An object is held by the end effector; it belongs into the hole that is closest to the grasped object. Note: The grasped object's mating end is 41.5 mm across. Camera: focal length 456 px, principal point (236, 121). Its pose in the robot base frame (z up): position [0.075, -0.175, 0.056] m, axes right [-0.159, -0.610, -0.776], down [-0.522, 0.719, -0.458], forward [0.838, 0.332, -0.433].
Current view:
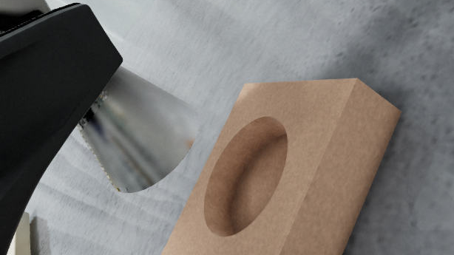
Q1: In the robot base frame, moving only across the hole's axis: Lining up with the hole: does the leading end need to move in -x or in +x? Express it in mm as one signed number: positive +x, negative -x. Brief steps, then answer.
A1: Move down in the image ≈ -5.7 mm, along [-0.48, 0.88, 0.00]
Move away from the camera ≈ -25.2 mm, along [0.88, 0.48, 0.00]
x: -5.7 × -0.48 + -25.2 × 0.88 = -19.4 mm
So: -19.4

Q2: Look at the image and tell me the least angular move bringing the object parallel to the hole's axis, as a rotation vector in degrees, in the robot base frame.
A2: [-19, 4, 0]

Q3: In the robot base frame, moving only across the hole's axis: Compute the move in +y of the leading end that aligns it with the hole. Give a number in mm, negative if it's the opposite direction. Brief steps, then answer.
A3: Move down in the image ≈ -5.7 mm, along [-0.48, 0.88, 0.00]
Move away from the camera ≈ -25.2 mm, along [0.88, 0.48, 0.00]
y: -5.7 × 0.88 + -25.2 × 0.48 = -17.1 mm
So: -17.1

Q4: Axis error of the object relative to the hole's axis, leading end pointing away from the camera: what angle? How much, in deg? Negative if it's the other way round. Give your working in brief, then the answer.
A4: If it were straight, the object would be seen about 72° from end-on
It's seen about 60° from end-on
Its back end leans 72 - 60 = 12° toward the camera, so its leading end points away from the camera
So: 12

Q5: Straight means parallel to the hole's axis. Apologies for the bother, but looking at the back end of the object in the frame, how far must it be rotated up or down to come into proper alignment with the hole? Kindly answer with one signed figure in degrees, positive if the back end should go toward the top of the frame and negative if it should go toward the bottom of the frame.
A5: -14°

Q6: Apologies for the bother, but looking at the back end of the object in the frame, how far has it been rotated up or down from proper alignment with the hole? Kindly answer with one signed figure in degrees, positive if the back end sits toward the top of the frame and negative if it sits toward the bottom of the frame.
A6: +14°

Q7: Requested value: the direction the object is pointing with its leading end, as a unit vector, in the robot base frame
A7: [0.07, 0.32, -0.94]

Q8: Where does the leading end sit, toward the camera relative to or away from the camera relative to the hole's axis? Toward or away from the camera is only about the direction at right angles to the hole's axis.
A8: away
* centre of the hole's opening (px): (242, 173)
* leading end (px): (153, 145)
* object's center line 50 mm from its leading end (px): (51, 49)
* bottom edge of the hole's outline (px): (212, 232)
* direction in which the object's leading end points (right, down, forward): [0.53, 0.63, 0.58]
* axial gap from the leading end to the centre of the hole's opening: 25.0 mm
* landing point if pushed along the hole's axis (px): (207, 173)
